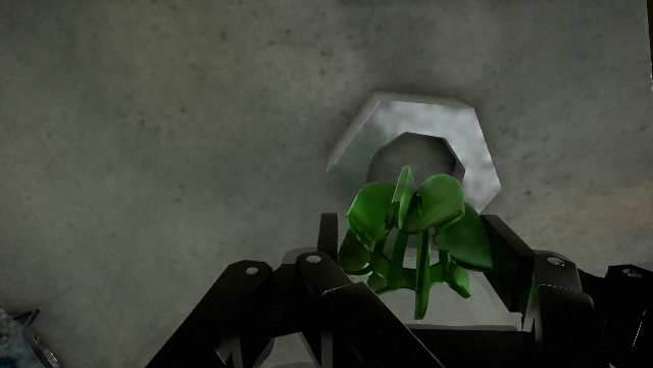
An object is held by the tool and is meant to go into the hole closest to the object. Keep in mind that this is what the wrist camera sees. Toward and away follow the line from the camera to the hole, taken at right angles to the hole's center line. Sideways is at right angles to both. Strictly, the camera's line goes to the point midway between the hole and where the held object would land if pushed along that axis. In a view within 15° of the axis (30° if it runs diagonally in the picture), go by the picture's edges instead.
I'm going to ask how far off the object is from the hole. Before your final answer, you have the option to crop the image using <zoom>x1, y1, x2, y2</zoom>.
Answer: <zoom>300, 70, 540, 310</zoom>
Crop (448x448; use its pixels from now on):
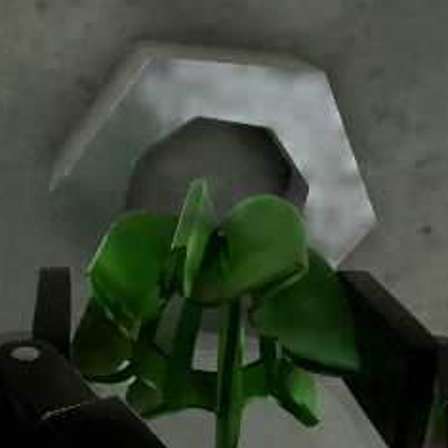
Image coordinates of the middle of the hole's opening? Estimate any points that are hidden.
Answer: (212, 208)
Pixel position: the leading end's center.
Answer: (220, 233)
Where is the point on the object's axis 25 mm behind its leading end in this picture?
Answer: (212, 292)
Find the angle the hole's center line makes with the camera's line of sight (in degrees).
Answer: 22
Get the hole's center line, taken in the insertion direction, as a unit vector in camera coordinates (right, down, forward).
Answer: [0.04, -0.34, 0.94]
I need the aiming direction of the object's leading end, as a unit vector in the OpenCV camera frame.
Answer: [0.27, -0.53, 0.80]
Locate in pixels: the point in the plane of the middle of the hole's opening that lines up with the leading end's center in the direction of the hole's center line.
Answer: (212, 216)
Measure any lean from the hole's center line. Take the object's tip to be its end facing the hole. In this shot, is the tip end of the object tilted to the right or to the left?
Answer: It's tilted to the right.
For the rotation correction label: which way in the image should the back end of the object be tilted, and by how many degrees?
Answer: Right, 18°
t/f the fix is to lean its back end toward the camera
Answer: true
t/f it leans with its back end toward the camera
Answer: false
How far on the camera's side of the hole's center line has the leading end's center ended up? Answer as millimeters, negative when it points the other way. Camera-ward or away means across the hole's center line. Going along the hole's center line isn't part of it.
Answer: -2.2
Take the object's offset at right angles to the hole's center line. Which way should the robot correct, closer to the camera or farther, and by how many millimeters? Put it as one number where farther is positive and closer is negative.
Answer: -2.2 mm
